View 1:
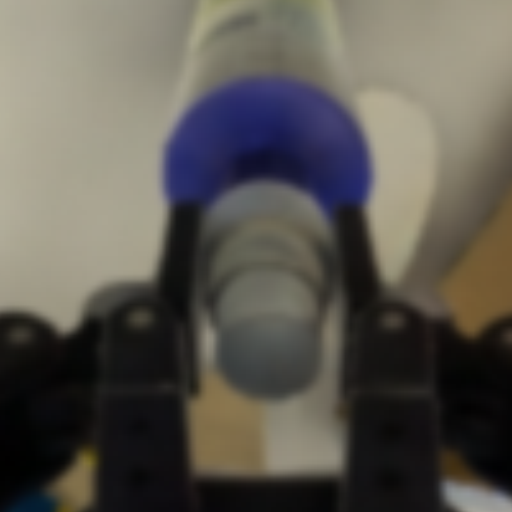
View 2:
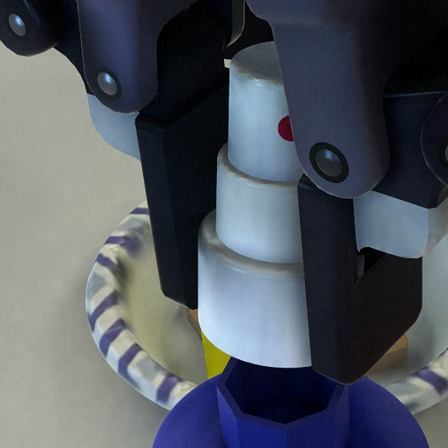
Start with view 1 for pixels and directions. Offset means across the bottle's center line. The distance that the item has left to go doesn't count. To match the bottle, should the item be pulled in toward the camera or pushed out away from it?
Pushed out
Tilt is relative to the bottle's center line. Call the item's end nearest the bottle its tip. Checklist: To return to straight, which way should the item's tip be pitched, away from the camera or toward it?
The tip should be pitched 9° toward the camera.
